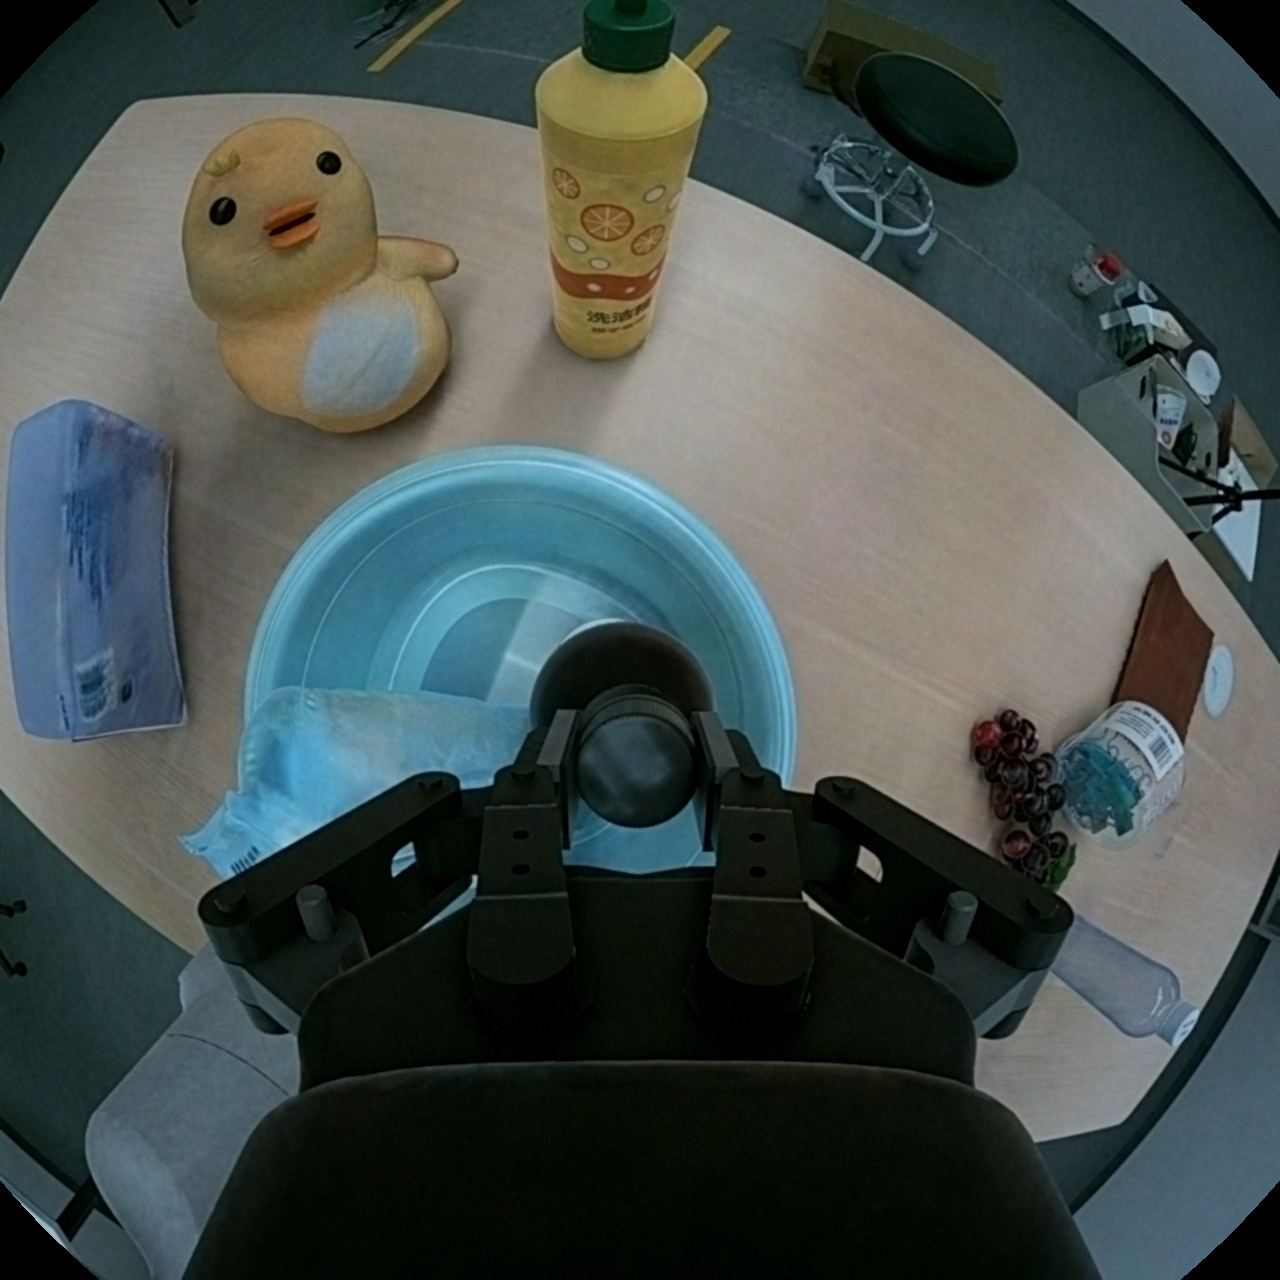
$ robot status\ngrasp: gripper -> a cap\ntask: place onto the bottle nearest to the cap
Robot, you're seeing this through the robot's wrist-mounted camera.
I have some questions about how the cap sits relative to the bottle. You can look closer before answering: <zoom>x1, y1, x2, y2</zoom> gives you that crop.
<zoom>520, 640, 720, 840</zoom>
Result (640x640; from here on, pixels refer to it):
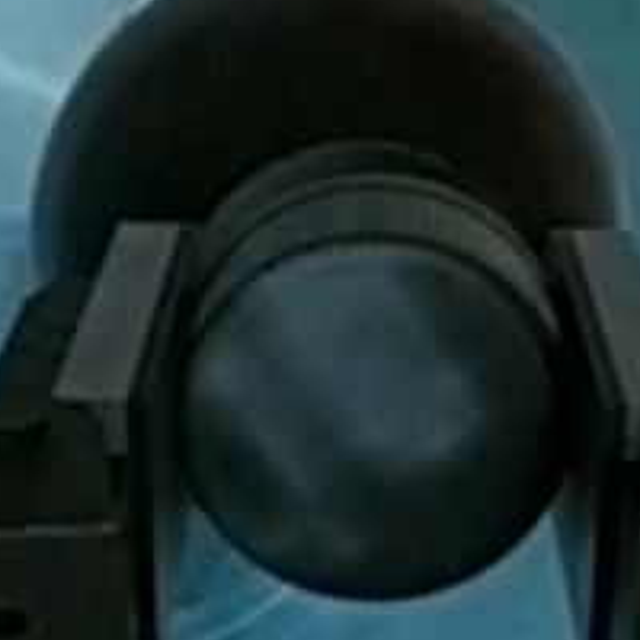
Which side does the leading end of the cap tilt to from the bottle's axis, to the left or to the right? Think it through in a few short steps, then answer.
Leading end at (374, 354)
10 mm back along its center line: (374, 395)
If it were straight, that would be at (385, 385)
The difference has a component of 11.0 px to the left
At about 12.87 px/mm, that's 11.0 / 12.87 = 0.9 mm
Its tail end leans asin(0.9 / 10) = 5° that way, so its leading end points to the right
So: Right
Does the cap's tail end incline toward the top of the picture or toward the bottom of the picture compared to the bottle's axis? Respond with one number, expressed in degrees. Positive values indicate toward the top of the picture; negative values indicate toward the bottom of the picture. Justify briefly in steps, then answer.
Leading end at (374, 354)
10 mm back along its center line: (374, 395)
If it were straight, that would be at (385, 385)
The difference has a component of 10.2 px toward the bottom of the picture
At about 12.37 px/mm, that's 10.2 / 12.37 = 0.8 mm
Its tail end leans asin(0.8 / 10) = 5° that way, so its leading end points toward the top of the picture
So: -5
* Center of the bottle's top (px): (358, 322)
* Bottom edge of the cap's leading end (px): (375, 523)
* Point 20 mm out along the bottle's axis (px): (378, 380)
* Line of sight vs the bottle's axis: 14 degrees
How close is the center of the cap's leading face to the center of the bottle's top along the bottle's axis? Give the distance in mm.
Hard to tell when looking along the axis: roughly 8 to 26 mm. A look from the side would settle it.
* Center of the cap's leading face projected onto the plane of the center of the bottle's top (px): (364, 323)
